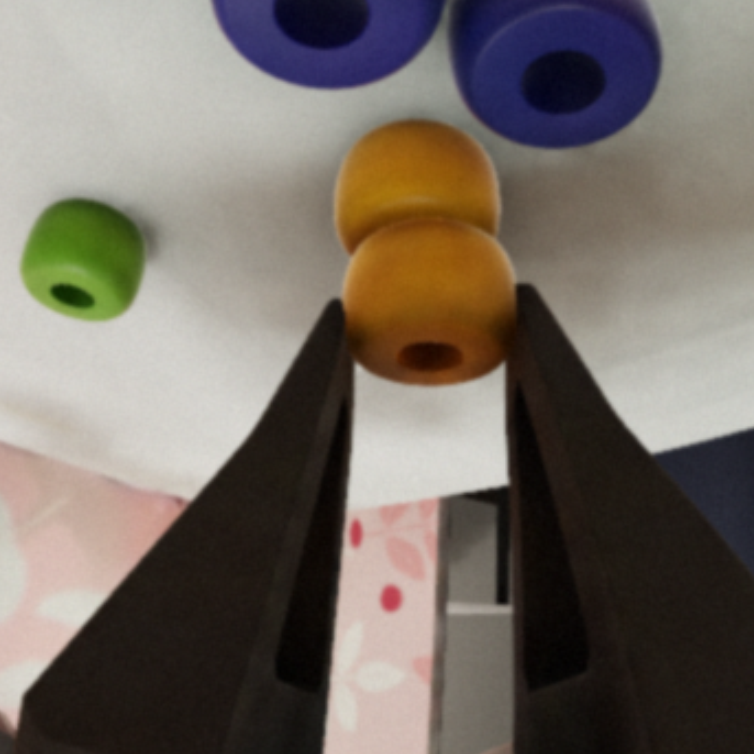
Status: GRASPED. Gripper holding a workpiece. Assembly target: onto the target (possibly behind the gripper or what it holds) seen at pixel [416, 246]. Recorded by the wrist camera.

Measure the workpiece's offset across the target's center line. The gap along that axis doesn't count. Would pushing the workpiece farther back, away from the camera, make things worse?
Yes
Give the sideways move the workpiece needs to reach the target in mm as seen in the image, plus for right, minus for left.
-2.3 mm
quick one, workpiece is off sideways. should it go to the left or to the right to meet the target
to the left
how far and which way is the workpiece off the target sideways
2.3 mm right
